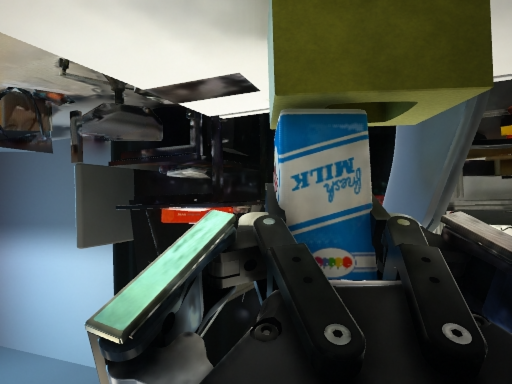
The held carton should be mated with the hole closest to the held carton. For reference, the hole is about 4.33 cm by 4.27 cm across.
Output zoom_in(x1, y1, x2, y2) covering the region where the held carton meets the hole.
zoom_in(210, 0, 510, 300)
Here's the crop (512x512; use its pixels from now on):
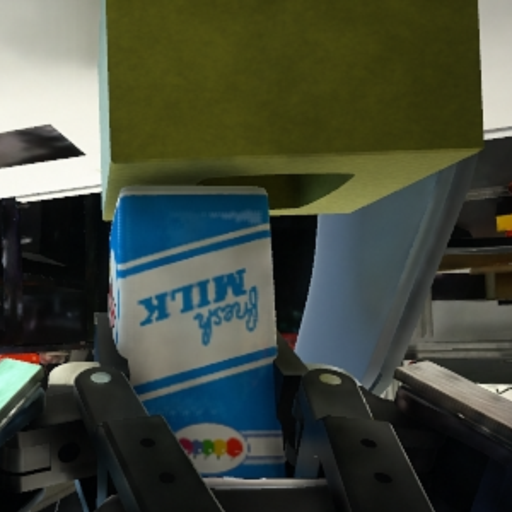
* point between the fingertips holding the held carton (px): (177, 342)
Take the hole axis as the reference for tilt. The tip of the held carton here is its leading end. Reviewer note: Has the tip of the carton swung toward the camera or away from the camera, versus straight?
The tip has swung 9° away from the camera.
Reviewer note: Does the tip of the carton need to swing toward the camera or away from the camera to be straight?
The tip needs to swing 9° toward the camera.
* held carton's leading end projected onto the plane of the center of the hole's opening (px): (179, 196)
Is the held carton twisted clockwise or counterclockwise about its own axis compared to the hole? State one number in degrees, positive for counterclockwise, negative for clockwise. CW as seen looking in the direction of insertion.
-2
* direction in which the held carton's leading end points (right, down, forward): [0.00, -0.98, 0.18]
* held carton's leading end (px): (180, 212)
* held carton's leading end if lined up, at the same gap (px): (258, 210)
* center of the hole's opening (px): (257, 195)
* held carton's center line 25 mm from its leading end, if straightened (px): (183, 298)
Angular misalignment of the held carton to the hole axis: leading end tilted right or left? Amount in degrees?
left, 1°
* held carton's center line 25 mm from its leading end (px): (183, 296)
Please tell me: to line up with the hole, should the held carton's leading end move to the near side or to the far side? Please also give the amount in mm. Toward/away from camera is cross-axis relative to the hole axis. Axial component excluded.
far side, 7 mm
